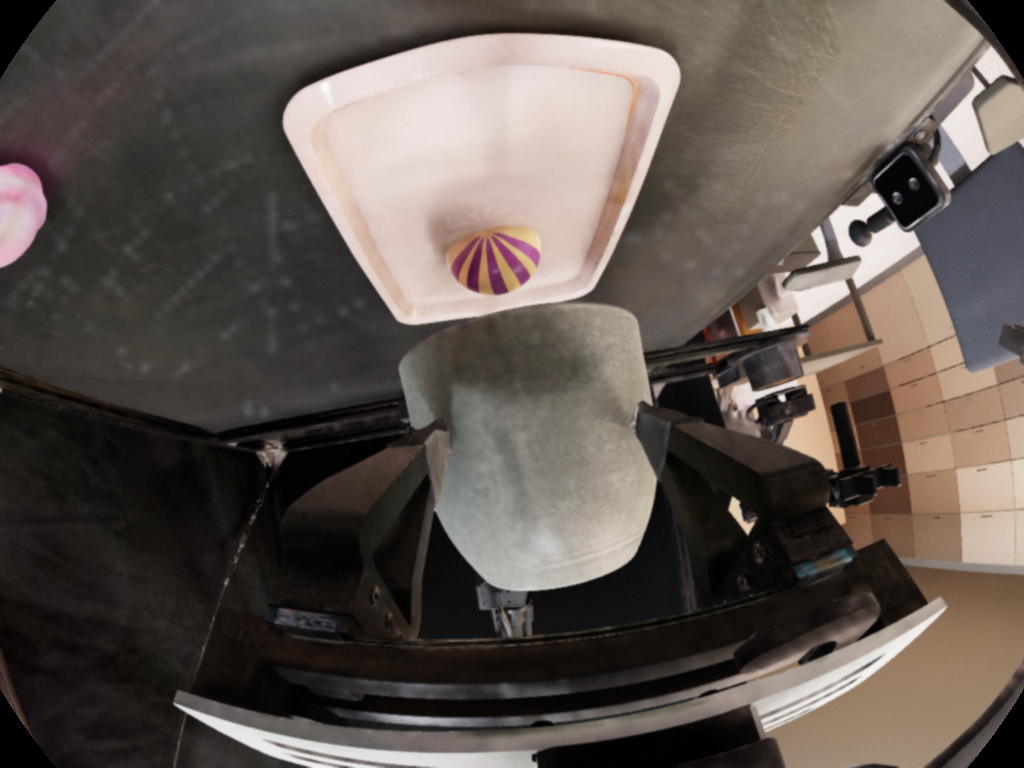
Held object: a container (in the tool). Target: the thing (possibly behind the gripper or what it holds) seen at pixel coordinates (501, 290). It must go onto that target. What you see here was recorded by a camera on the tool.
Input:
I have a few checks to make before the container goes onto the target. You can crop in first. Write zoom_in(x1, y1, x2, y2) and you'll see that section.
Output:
zoom_in(400, 150, 800, 550)
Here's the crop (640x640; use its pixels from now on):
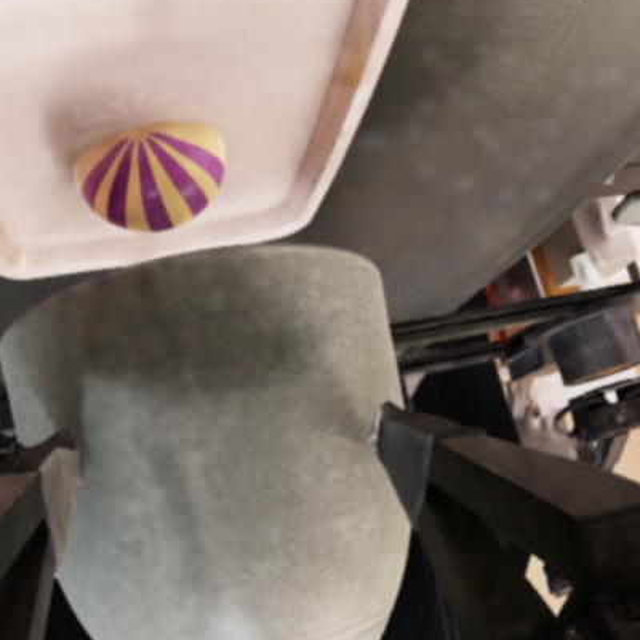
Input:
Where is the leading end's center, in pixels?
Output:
[193, 321]
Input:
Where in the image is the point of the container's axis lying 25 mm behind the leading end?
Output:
[207, 396]
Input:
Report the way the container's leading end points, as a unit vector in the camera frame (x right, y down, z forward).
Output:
[-0.18, -0.96, 0.21]
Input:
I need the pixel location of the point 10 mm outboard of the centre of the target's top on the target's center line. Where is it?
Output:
[168, 248]
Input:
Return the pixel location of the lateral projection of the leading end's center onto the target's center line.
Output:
[184, 331]
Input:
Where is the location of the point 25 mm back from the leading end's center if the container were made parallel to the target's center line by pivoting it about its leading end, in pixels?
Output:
[208, 395]
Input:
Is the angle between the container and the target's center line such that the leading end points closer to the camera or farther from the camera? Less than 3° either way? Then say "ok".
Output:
ok
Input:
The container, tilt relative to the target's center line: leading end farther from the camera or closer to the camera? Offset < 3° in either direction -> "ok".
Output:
ok
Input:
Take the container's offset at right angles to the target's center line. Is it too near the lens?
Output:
Yes
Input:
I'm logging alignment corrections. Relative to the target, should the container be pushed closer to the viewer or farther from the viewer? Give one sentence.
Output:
It should be pushed farther from the viewer.
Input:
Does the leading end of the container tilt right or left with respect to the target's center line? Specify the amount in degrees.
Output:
0°
